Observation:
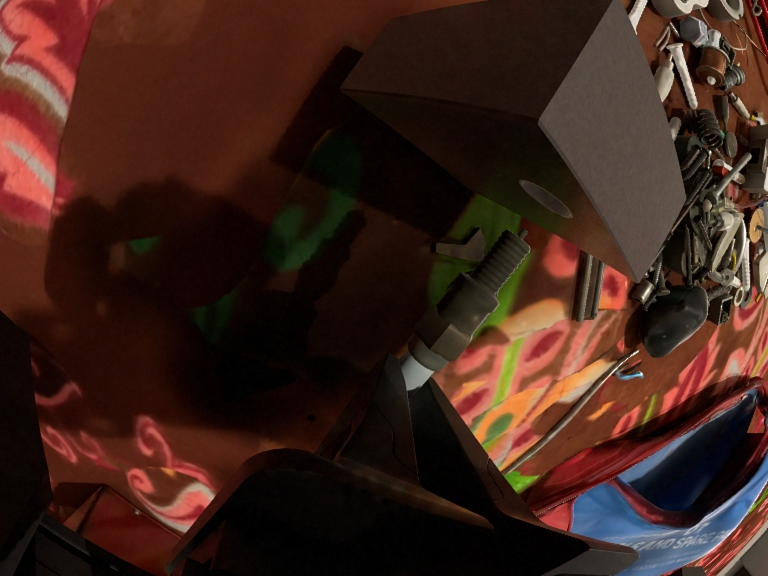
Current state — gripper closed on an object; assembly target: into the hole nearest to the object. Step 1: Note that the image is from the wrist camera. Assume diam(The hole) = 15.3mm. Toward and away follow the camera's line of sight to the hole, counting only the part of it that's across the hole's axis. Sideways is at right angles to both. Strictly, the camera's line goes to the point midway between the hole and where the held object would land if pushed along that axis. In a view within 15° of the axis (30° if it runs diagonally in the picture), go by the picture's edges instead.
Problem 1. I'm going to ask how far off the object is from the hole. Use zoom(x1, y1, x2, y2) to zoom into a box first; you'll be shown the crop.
zoom(380, 160, 620, 400)
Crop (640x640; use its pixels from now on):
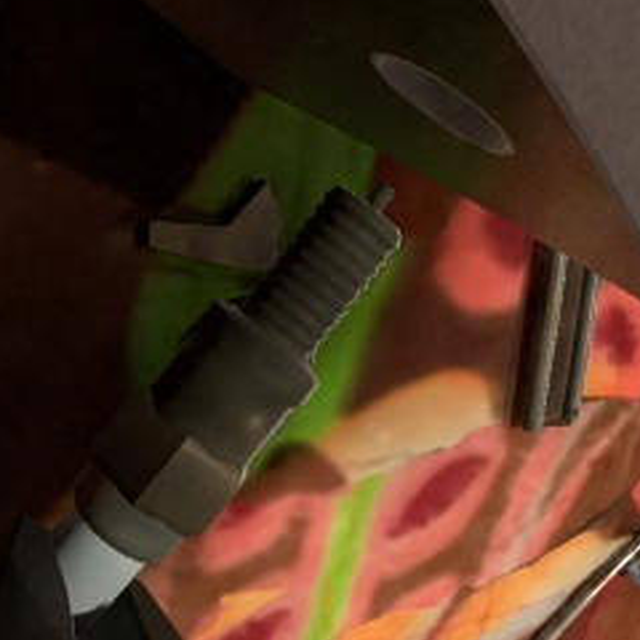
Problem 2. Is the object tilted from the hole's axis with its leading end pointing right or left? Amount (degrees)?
Right, 3°
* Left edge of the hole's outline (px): (378, 61)
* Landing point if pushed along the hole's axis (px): (436, 112)
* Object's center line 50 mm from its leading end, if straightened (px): (114, 568)
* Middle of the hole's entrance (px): (442, 104)
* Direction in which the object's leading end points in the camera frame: [0.58, -0.78, -0.22]
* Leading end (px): (387, 186)
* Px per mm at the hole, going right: 10.1
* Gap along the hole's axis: 9.4 mm
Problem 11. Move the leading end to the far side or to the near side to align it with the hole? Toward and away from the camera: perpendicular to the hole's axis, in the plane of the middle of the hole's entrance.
Near side
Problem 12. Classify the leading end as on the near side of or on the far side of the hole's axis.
Far side
